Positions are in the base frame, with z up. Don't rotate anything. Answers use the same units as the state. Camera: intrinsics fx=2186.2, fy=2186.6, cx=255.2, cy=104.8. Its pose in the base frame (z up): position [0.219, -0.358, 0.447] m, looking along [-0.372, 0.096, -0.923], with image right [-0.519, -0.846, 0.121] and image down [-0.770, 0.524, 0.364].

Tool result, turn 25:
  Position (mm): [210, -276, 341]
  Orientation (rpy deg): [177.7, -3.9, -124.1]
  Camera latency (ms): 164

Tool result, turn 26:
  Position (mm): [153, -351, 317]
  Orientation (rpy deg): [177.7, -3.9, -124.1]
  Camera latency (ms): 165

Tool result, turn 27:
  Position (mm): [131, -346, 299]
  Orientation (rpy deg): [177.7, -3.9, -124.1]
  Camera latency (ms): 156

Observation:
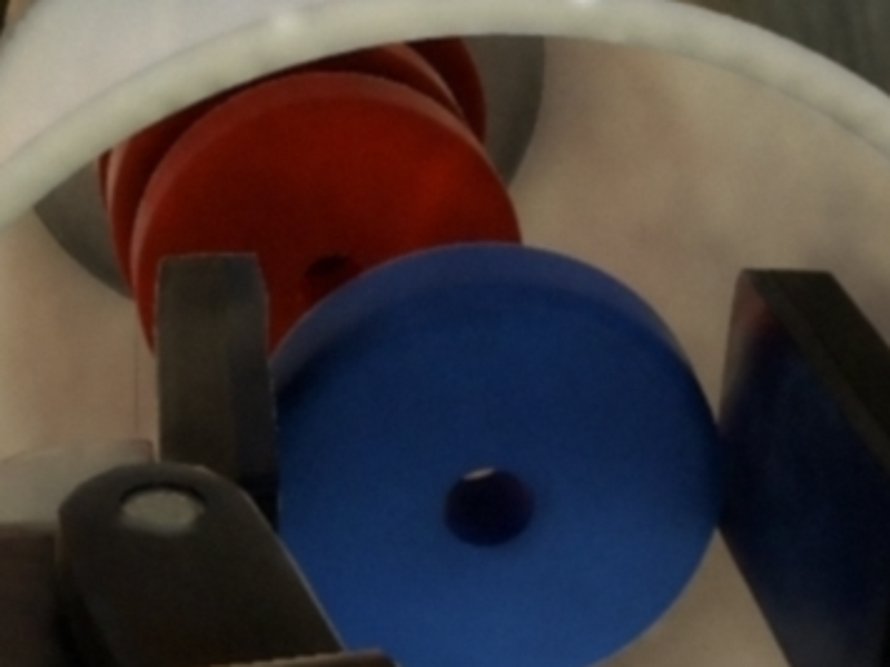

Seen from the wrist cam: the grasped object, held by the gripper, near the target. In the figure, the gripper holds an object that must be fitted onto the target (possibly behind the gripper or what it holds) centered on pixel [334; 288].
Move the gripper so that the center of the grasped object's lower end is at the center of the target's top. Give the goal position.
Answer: [133, -340, 268]
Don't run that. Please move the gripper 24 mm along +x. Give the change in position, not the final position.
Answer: [24, 0, 0]
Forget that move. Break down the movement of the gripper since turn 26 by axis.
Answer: [-22, 5, -18]
